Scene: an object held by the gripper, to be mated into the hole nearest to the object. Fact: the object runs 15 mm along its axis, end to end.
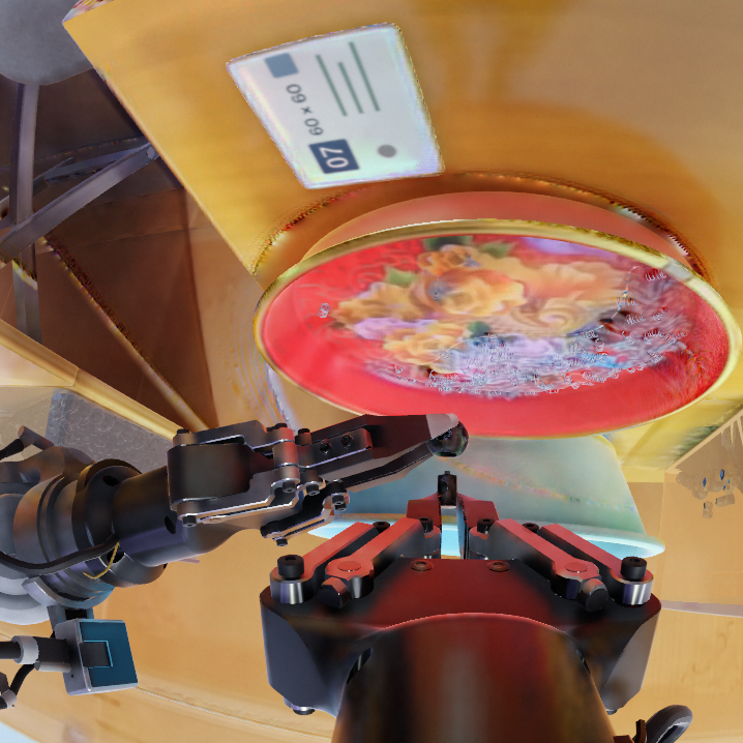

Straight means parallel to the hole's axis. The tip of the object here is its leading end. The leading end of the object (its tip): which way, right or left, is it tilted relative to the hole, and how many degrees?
Left, 4°

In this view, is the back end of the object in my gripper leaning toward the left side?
No

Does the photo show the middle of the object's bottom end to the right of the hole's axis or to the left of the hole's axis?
right

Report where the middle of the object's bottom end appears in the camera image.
(447, 471)

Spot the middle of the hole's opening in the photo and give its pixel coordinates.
(446, 454)

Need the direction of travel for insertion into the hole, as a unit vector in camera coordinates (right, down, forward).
[0.09, -0.95, 0.30]

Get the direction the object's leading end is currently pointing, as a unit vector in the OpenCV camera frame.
[0.02, -0.95, 0.31]

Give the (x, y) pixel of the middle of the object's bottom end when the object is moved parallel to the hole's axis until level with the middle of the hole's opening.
(448, 456)

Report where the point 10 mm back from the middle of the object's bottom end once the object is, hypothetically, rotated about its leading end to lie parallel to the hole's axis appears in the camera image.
(445, 494)

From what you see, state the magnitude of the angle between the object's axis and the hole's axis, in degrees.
4
